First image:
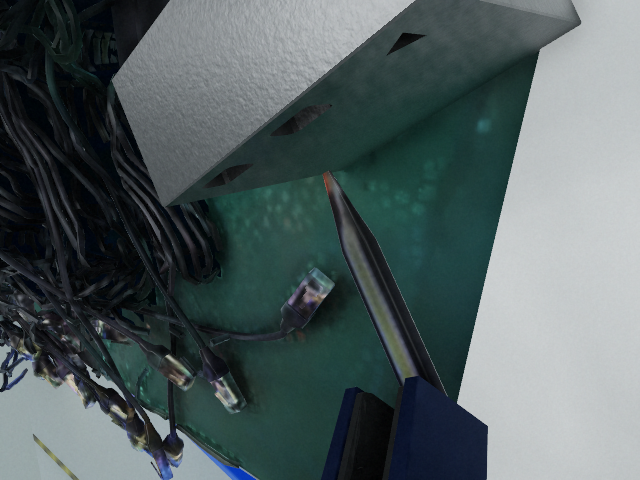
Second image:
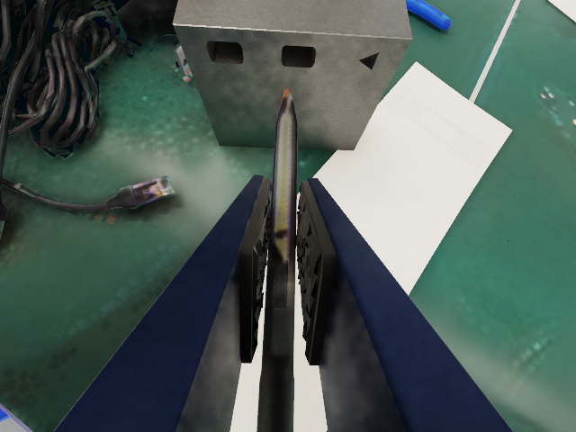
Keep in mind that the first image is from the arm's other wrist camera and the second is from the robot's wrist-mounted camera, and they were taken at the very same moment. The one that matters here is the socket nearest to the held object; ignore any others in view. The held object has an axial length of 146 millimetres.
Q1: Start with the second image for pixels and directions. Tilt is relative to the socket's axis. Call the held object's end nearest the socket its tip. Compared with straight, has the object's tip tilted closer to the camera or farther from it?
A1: Closer to the camera.

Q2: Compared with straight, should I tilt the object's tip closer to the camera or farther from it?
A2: Farther from the camera.

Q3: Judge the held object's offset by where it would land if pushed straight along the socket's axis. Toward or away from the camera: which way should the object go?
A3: Toward the camera

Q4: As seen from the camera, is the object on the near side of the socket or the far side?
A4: far

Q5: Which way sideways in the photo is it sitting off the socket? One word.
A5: left
